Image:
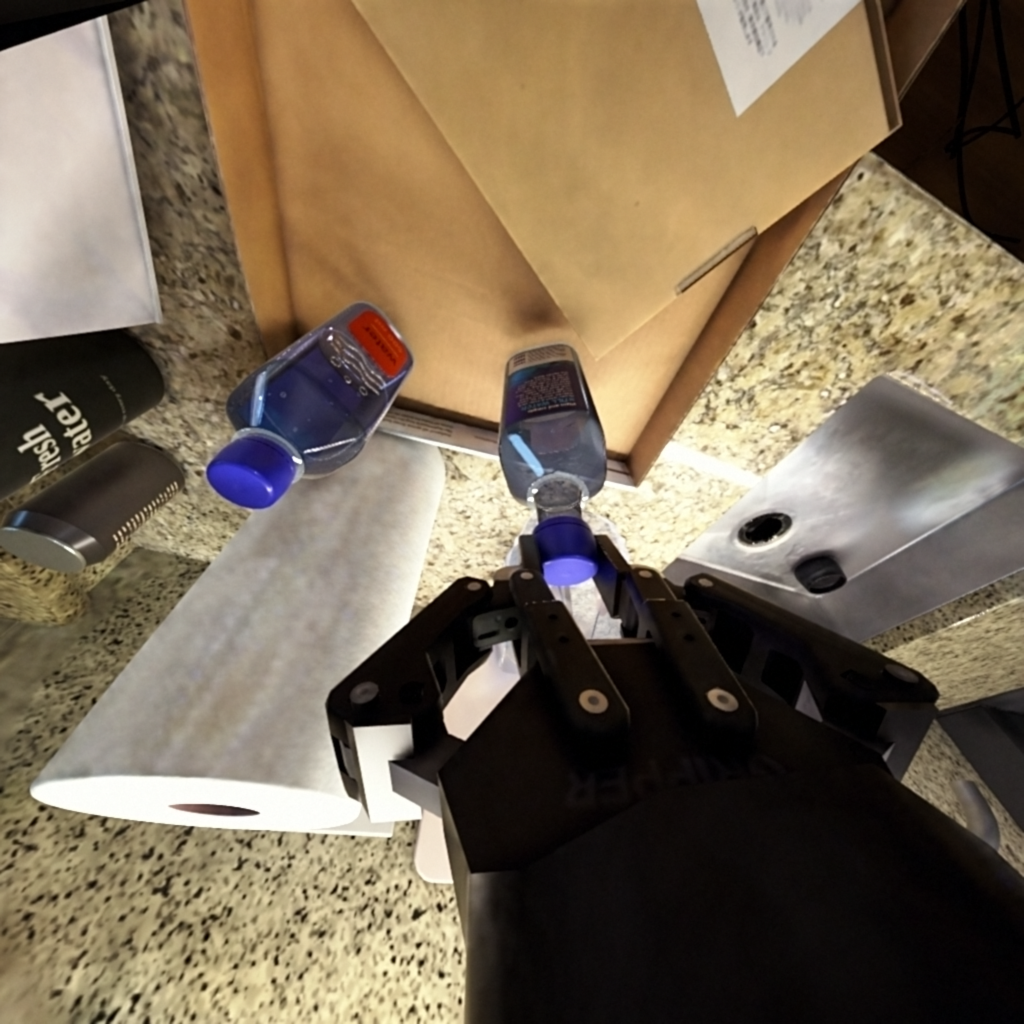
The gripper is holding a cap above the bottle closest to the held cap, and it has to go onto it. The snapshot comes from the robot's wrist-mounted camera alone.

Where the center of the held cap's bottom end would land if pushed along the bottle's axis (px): (559, 523)
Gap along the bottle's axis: 7 mm
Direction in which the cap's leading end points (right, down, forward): [-0.01, -0.78, 0.62]
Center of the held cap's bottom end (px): (561, 533)
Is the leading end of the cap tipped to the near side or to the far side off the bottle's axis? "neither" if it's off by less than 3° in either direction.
Near side
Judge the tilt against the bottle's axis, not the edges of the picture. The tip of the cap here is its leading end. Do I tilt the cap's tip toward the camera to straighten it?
No.
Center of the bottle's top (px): (560, 523)
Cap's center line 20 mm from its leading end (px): (565, 569)
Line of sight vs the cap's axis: 56°
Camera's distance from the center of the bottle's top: 17.8 cm
